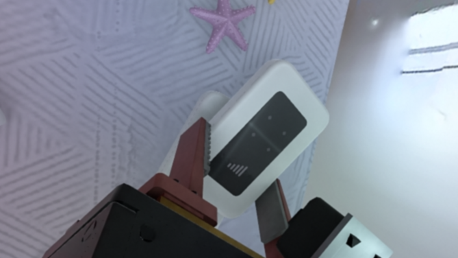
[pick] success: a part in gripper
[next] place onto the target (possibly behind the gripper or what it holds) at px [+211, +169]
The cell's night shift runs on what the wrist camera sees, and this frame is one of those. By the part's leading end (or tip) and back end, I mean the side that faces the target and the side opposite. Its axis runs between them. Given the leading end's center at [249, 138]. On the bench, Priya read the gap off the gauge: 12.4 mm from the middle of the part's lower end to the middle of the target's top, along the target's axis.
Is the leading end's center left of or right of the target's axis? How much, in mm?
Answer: 22.0 mm right
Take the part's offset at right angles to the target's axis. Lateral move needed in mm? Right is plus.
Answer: -22.0 mm
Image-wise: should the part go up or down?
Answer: Down
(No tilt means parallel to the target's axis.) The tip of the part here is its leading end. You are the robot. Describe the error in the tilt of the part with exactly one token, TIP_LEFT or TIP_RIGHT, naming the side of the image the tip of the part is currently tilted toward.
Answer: TIP_RIGHT
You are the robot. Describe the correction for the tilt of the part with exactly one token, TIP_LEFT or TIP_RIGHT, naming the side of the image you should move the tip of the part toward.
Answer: TIP_LEFT
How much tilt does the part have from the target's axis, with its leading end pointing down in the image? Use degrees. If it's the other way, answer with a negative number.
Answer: -6
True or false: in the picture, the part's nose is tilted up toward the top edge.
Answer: True
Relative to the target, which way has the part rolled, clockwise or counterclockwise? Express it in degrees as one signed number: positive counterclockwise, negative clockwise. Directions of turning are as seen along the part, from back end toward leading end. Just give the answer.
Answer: -12
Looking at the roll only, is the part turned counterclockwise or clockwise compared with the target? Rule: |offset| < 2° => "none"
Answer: Clockwise
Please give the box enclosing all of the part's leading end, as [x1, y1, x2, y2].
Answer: [165, 52, 322, 212]
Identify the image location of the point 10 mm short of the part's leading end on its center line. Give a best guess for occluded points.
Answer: [255, 143]
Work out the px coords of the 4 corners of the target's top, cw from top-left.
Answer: [212, 87], [275, 128], [211, 241], [138, 215]
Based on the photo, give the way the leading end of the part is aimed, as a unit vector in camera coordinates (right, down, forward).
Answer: [-0.30, -0.30, 0.91]
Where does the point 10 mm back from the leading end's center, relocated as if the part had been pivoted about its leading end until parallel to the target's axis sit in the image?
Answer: [256, 141]
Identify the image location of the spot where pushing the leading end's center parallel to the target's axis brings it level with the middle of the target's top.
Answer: [241, 134]
